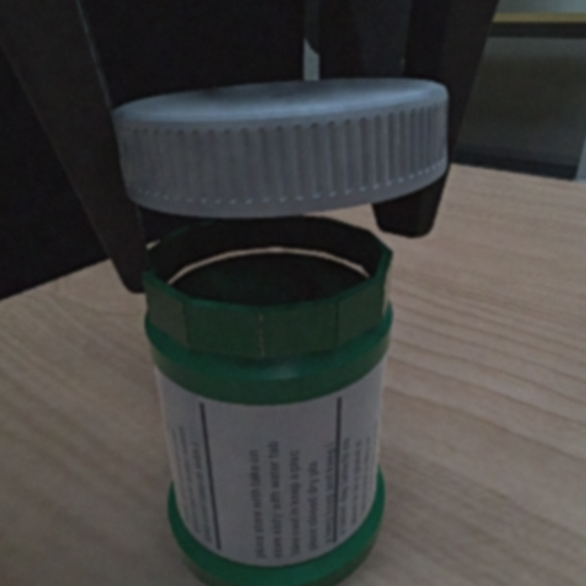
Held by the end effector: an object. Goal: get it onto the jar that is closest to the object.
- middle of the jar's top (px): [269, 251]
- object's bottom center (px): [287, 167]
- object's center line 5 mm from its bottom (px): [284, 129]
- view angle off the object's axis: 77 deg
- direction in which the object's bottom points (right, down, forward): [0.06, 0.90, 0.43]
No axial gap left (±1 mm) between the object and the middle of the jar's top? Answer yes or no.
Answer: no
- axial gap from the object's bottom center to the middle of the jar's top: 12 mm
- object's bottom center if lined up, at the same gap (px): [266, 168]
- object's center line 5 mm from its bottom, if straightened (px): [286, 129]
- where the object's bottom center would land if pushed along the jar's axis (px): [289, 250]
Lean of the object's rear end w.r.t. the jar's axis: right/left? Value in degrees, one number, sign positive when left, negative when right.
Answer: 4
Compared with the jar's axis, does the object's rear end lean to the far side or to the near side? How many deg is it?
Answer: 1 deg to the far side
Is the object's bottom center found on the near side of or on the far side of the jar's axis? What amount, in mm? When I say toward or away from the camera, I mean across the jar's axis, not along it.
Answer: 0 mm
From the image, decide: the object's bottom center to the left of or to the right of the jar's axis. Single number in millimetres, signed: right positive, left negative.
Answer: 3
